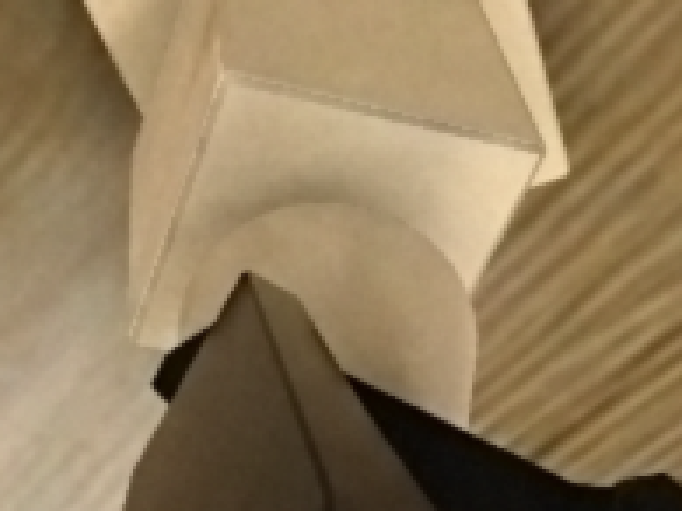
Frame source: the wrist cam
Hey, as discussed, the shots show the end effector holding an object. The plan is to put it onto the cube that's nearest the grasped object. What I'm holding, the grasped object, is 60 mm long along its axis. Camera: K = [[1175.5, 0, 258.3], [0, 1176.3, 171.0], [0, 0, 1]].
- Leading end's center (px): (325, 339)
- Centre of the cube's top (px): (330, 254)
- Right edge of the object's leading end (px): (474, 319)
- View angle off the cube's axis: 41°
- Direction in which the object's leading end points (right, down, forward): [0.06, -0.32, 0.95]
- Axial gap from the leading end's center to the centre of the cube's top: 9.4 mm
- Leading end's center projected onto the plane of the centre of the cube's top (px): (312, 263)
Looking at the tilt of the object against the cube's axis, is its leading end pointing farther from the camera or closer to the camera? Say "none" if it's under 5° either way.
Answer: Farther
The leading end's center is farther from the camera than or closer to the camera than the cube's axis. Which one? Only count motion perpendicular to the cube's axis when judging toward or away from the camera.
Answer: Farther
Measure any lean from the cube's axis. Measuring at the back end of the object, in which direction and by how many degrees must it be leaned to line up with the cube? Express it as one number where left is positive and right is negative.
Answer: -5°
